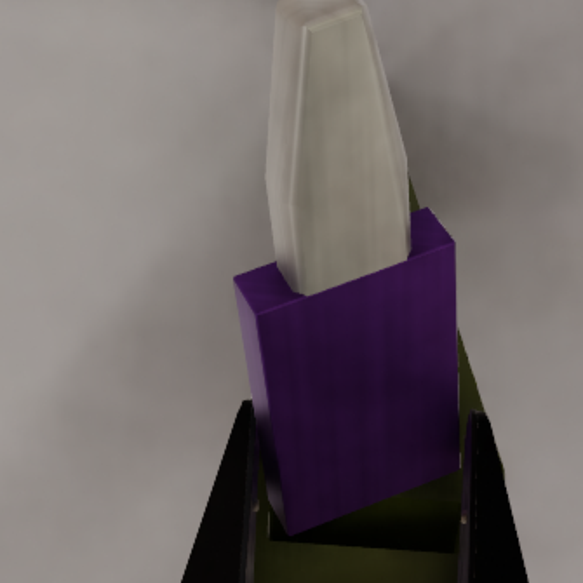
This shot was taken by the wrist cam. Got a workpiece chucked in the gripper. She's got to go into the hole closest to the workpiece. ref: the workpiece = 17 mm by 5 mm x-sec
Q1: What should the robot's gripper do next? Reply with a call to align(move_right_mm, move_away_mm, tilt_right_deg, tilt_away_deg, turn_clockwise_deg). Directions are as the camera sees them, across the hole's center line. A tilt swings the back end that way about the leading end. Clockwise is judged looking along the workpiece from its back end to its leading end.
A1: align(0.4, 0.2, 7, -1, 26)
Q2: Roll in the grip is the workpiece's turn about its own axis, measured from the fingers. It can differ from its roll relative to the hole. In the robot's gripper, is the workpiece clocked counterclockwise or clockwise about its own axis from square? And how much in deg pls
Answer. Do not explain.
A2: Counterclockwise, 27°
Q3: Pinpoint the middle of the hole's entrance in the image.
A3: (365, 521)
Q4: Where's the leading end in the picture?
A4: (364, 485)
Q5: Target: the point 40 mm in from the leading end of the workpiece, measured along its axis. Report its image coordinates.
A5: (333, 136)
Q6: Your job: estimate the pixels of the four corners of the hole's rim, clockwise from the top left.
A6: (270, 488), (462, 502), (463, 554), (266, 540)
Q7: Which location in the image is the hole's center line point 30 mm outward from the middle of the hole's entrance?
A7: (391, 294)
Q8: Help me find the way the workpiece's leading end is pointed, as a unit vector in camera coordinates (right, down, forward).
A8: [0.12, 0.69, 0.72]
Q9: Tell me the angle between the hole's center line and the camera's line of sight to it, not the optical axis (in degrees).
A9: 37°
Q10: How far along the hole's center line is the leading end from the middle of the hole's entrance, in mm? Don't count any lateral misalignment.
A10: 5.6 mm
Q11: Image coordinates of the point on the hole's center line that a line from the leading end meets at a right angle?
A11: (369, 484)
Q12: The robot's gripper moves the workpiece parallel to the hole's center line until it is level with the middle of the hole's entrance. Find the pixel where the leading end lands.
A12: (360, 522)
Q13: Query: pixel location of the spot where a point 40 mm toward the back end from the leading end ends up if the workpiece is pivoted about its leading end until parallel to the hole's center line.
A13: (402, 143)
